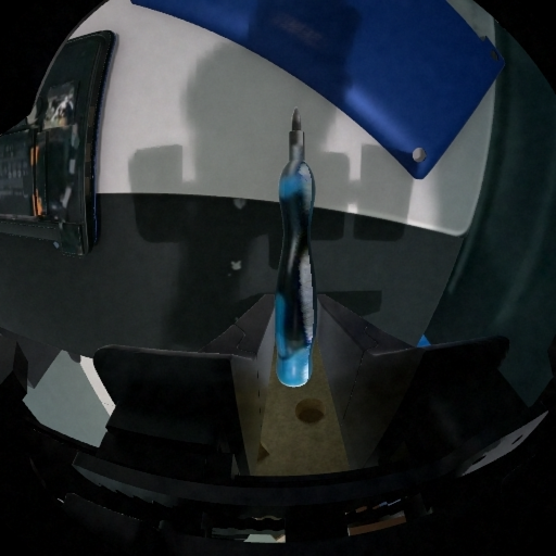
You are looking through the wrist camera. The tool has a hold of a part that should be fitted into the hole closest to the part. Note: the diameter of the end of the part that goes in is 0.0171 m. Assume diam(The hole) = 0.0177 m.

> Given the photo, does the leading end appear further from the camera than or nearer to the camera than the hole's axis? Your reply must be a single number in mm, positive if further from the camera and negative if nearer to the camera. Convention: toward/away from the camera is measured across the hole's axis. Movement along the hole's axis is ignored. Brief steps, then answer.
Leading end at (293, 379), hole at (310, 410)
Gap along the axis ≈ 30.7 mm
Pushed straight in, it lands at (298, 411)
Its miss has a component of 0.6 px further from the camera
Scale that way ≈ 1.43 px/mm
Offset = 0.6 / 1.43 = 0.4 mm
So: +0.4

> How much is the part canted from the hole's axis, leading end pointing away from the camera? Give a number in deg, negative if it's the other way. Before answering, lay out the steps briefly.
Leading end at (293, 379)
50 mm back along its center line: (296, 281)
If it were straight, that would be at (281, 294)
The difference has a component of 13.9 px further from the camera
At about 1.33 px/mm, that's 13.9 / 1.33 = 10.5 mm
Its rear end leans asin(10.5 / 50) = 12° that way, so its leading end points nearer to the camera
So: -12

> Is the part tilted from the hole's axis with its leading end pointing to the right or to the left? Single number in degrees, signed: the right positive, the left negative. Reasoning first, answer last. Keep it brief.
Leading end at (293, 379)
50 mm back along its center line: (296, 281)
If it were straight, that would be at (281, 294)
The difference has a component of 16.9 px to the right
At about 2.59 px/mm, that's 16.9 / 2.59 = 6.5 mm
Its rear end leans asin(6.5 / 50) = 7° that way, so its leading end points to the left
So: -7

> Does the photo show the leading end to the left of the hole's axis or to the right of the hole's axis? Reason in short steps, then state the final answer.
Leading end at (293, 379), hole at (310, 410)
Gap along the axis ≈ 30.7 mm
Pushed straight in, it lands at (298, 411)
Its miss has a component of 12.1 px to the left
Scale that way ≈ 1.75 px/mm
Offset = 12.1 / 1.75 = 6.9 mm
So: Left

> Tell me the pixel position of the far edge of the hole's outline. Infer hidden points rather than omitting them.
(308, 398)

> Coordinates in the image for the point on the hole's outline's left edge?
(294, 412)

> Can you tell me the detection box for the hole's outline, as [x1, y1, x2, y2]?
[294, 397, 325, 423]

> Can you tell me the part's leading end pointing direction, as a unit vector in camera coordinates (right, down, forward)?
[0.00, 0.96, 0.28]

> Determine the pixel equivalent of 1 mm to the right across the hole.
1.7
